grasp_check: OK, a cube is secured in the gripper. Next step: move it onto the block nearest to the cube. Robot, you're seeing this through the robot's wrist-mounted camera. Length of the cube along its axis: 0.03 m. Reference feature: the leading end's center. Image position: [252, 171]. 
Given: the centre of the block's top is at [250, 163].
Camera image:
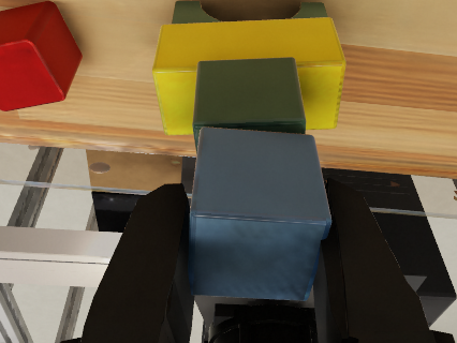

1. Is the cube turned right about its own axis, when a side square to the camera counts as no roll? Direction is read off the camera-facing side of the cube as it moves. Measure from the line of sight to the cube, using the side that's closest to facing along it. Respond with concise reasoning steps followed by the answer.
Across its leading end, its midline runs from [198, 167] to [305, 175]
Square to the camera, that would run from [198, 172] to [306, 170]
So it's rolled about 7° right
Answer: Yes
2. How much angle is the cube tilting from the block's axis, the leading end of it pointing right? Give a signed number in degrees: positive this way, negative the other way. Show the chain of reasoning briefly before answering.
Leading end at [252, 171]
30 mm back along its center line: [253, 262]
If it were straight, that would be at [256, 270]
The difference has a component of 2.5 px left
At about 4.54 px/mm, that's 2.5 / 4.54 = 0.6 mm
Its rear end leans asin(0.6 / 30) = 1° that way, so its leading end points right
Answer: 1
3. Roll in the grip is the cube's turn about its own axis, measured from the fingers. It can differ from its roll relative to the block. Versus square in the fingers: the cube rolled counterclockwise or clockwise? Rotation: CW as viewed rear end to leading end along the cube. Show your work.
Across its leading end, its midline runs from [198, 167] to [305, 175]
Square in the fingers, that would run from [198, 173] to [306, 169]
So it's rolled about 8° clockwise
Answer: Clockwise
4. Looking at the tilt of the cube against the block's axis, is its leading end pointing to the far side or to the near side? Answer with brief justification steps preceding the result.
Leading end at [252, 171]
30 mm back along its center line: [253, 262]
If it were straight, that would be at [256, 270]
The difference has a component of 7.5 px to the near side
At about 2.41 px/mm, that's 7.5 / 2.41 = 3.1 mm
Its rear end leans asin(3.1 / 30) = 6° that way, so its leading end points to the far side
Answer: Far side
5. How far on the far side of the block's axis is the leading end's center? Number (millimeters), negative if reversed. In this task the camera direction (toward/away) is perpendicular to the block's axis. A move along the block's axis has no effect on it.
0.4
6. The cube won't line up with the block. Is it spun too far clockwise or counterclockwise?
It's spun 7° too far clockwise.
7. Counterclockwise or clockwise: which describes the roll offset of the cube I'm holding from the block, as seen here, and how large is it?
Clockwise, 7°.
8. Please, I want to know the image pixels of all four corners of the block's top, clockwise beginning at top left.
[190, 125], [307, 120], [301, 195], [202, 199]
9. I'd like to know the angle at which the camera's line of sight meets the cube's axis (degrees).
42
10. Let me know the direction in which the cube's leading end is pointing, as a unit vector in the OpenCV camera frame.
[0.01, -0.62, 0.78]
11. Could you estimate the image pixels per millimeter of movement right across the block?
3.7
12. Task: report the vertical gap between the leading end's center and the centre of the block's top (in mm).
2.6
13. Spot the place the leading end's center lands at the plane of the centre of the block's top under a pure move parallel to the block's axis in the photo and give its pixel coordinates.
[251, 164]
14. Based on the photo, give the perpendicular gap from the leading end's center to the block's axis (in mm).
0.5
